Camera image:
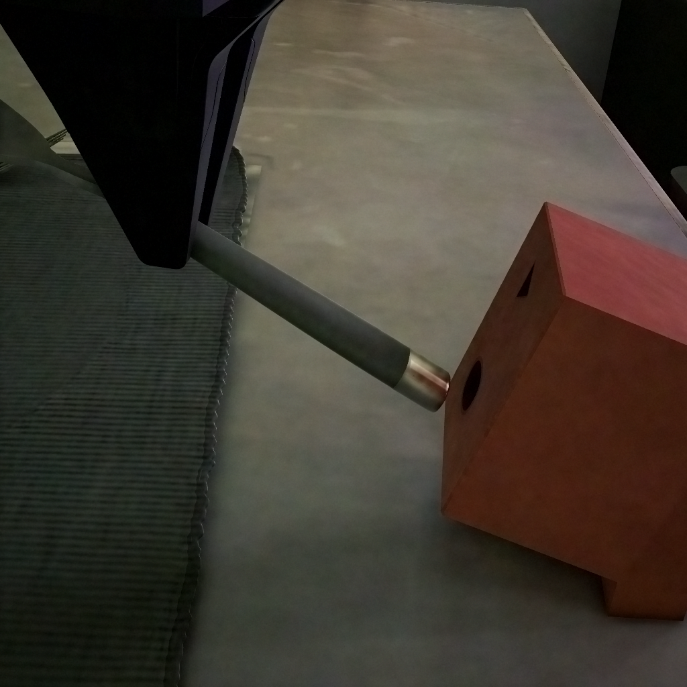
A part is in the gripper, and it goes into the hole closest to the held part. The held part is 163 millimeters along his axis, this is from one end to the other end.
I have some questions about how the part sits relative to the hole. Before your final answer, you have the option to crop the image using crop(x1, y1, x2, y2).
crop(210, 230, 530, 550)
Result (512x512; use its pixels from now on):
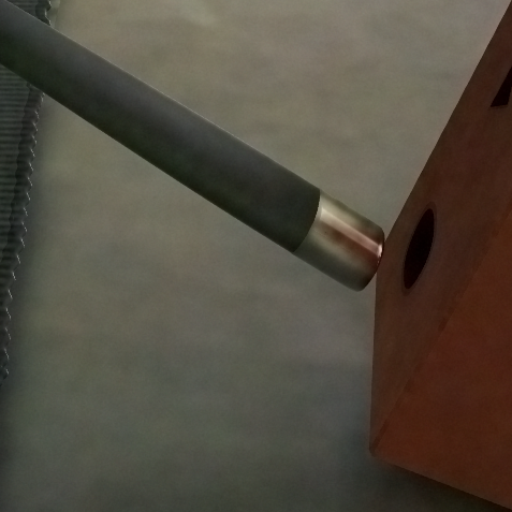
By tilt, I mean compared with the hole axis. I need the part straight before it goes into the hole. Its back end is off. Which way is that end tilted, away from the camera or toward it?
Toward the camera.
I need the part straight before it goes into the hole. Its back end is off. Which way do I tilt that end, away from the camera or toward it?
Away from the camera.
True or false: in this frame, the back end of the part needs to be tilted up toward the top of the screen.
False
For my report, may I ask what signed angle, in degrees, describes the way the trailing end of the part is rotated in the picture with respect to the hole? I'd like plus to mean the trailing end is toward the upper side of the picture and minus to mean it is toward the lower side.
+7.7°
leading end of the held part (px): (371, 261)
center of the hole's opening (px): (418, 248)
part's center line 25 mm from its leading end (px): (234, 184)
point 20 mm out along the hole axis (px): (301, 202)
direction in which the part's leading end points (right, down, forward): [0.86, 0.49, 0.14]
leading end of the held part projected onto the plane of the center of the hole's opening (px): (408, 275)
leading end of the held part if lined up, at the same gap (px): (381, 234)
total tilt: 8.6°
